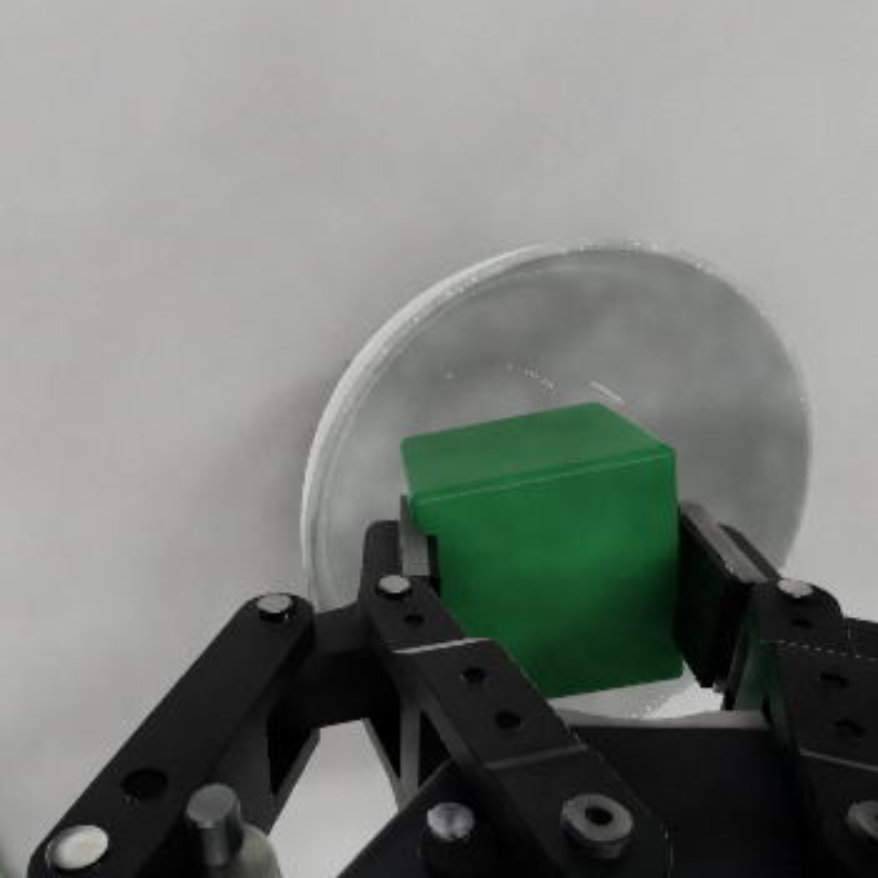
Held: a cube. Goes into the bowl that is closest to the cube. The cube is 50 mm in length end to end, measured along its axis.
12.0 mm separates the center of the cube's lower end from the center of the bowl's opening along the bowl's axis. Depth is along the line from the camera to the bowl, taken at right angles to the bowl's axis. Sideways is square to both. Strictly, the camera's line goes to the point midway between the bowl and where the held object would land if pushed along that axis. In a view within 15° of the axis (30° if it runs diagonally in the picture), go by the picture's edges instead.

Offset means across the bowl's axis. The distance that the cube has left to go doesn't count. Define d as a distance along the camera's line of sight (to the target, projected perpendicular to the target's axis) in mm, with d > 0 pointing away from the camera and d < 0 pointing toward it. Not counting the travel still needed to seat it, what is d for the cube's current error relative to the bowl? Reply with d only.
-27.2

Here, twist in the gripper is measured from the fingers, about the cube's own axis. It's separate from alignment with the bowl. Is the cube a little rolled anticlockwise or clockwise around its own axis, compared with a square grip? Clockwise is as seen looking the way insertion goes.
anticlockwise

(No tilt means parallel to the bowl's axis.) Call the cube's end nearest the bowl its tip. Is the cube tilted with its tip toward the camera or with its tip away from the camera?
It's tilted 12° with its tip away from the camera.

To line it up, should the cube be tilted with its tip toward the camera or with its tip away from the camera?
Tilt it 12° with its tip toward the camera.
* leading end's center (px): (510, 513)
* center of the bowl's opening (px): (570, 535)
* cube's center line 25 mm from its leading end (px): (529, 547)
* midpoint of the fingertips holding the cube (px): (534, 535)
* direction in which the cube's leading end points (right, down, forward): [0.01, -0.38, 0.92]
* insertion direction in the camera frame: [-0.23, -0.42, 0.88]
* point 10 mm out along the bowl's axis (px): (588, 549)
